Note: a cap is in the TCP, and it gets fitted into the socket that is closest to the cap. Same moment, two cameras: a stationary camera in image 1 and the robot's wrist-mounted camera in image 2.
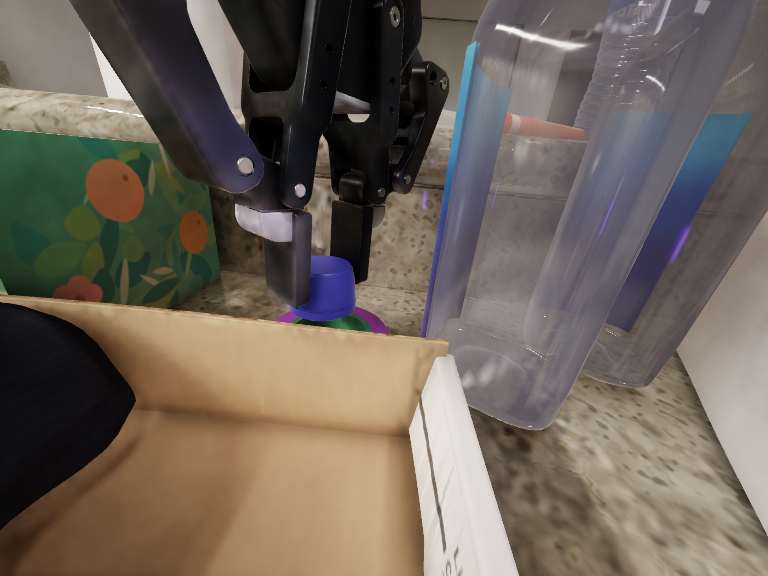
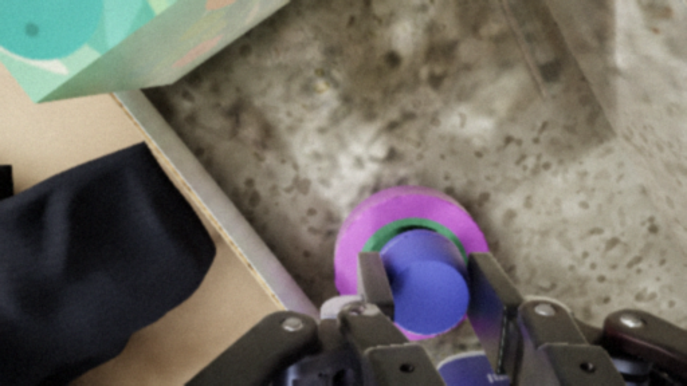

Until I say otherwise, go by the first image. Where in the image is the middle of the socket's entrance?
x=329, y=330
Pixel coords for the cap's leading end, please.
x=323, y=305
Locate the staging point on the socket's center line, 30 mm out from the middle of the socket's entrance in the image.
x=329, y=274
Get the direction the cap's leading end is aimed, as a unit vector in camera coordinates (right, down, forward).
[-0.08, 0.91, 0.41]
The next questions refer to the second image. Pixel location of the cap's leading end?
x=418, y=271
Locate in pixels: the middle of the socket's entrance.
x=412, y=270
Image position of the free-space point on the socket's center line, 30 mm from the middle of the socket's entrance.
x=425, y=308
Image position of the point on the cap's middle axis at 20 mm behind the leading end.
x=427, y=296
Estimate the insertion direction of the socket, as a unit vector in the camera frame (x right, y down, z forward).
[0.00, -0.25, 0.97]
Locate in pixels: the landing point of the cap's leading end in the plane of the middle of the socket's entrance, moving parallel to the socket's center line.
x=414, y=258
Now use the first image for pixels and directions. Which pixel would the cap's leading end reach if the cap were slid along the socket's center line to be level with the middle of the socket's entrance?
x=323, y=326
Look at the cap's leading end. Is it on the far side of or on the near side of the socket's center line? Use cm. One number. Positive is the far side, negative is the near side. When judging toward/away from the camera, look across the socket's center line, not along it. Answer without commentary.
0.4
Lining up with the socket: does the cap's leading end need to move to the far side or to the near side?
Near side
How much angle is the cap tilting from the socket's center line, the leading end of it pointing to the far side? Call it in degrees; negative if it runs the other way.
0
